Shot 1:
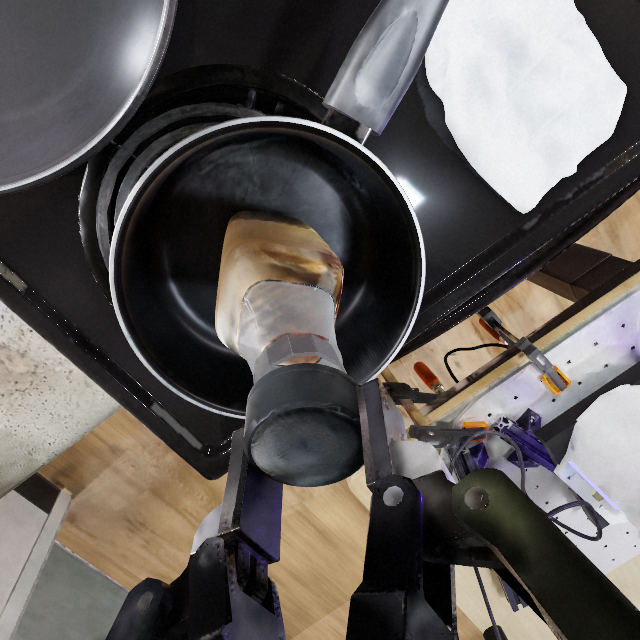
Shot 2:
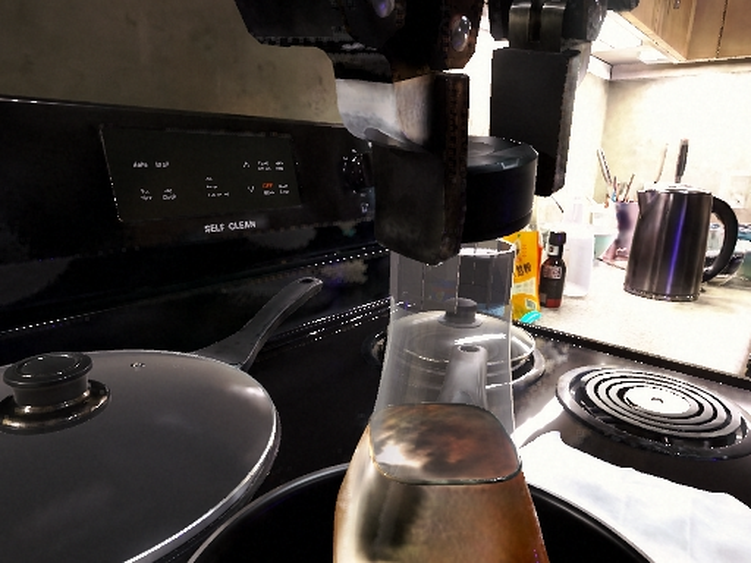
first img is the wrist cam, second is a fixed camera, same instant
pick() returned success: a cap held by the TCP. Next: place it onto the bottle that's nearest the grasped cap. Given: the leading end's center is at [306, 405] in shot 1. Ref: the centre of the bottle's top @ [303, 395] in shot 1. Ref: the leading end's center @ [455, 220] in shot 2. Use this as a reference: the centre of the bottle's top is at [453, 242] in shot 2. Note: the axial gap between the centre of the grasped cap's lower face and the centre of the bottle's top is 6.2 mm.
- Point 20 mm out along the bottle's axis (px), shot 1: [312, 429]
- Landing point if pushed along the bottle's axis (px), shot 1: [304, 396]
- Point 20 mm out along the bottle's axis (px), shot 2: [458, 169]
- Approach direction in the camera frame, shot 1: [-0.17, -0.37, 0.91]
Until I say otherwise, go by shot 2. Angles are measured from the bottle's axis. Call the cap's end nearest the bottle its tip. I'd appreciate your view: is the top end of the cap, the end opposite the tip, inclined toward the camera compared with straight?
Yes
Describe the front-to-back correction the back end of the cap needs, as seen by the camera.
Leaning away from the camera
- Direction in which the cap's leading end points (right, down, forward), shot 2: [0.05, 0.88, 0.46]
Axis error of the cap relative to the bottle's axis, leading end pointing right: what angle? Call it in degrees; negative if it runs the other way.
2.0
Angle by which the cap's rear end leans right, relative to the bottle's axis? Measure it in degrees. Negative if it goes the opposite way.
-2.0
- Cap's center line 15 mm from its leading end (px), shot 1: [307, 439]
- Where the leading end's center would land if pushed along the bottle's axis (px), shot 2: [454, 242]
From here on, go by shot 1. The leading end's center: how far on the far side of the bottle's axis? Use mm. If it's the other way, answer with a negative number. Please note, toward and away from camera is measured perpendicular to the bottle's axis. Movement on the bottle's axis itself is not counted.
0.1
